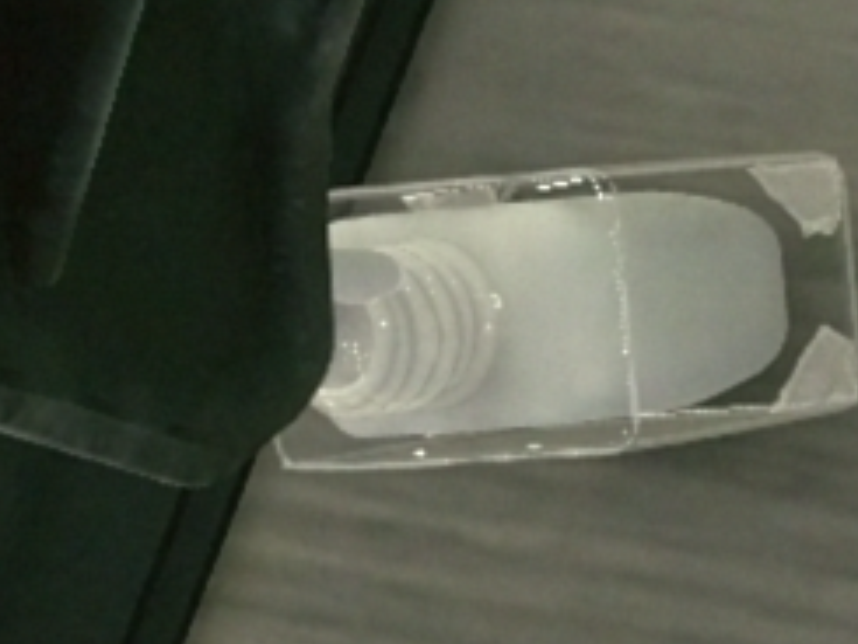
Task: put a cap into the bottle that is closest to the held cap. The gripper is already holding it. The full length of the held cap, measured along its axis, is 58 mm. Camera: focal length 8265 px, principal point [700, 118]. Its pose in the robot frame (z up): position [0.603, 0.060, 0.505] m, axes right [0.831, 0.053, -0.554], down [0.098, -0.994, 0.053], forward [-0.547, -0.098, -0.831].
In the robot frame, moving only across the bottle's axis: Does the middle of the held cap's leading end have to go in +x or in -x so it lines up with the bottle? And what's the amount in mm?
-x, 6 mm

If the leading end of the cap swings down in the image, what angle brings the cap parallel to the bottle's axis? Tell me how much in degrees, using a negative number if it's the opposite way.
-6

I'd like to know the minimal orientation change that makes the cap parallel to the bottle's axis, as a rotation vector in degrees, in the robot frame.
[6, -1, 0]

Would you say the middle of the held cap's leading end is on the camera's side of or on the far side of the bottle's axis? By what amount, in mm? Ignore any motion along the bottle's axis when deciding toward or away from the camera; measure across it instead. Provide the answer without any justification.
Camera's side, 6 mm

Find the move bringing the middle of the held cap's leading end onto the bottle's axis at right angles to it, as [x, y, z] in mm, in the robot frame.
[-5.5, -4.7, 0.0]

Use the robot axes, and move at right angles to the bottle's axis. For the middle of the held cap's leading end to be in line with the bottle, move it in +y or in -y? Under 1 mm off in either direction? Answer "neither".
-y

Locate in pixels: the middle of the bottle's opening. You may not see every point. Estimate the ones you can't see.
[329, 336]

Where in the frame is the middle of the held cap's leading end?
[392, 278]

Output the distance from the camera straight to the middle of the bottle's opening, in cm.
57.3 cm

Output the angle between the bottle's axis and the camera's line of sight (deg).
37°

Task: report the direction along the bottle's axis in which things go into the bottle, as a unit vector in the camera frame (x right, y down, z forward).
[0.55, -0.05, 0.83]

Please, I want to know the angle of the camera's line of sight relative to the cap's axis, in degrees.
35°

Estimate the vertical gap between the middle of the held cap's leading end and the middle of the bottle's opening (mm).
1 mm

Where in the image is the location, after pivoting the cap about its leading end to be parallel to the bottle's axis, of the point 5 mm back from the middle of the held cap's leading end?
[349, 283]

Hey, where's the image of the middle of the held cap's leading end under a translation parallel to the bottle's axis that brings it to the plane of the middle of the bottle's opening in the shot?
[397, 277]
